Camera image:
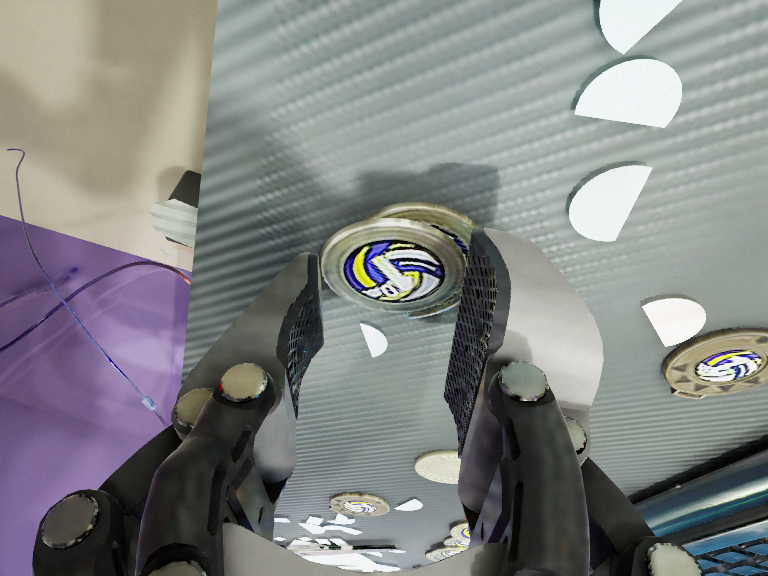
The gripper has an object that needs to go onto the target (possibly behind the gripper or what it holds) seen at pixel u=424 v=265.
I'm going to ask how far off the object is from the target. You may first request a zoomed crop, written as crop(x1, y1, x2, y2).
crop(270, 100, 600, 430)
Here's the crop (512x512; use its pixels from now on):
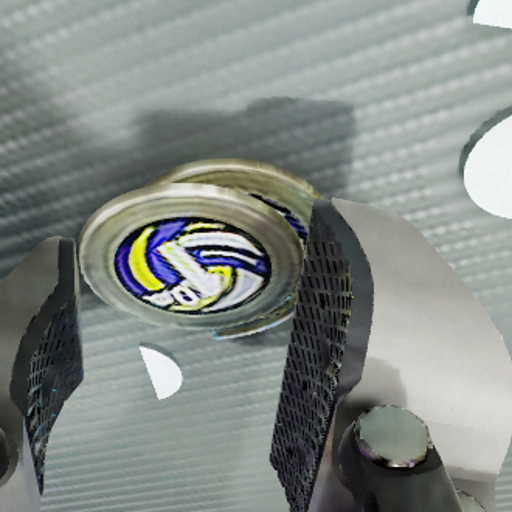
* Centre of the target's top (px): [239, 256]
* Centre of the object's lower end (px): [197, 266]
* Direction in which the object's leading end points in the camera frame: [0.06, -0.81, 0.58]
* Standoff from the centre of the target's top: 4.1 mm
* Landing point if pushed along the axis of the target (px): [198, 250]

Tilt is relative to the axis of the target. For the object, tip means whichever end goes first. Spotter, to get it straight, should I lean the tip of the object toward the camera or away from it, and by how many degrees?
Away from the camera, 6°

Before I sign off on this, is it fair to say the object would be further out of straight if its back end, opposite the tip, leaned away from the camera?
Yes
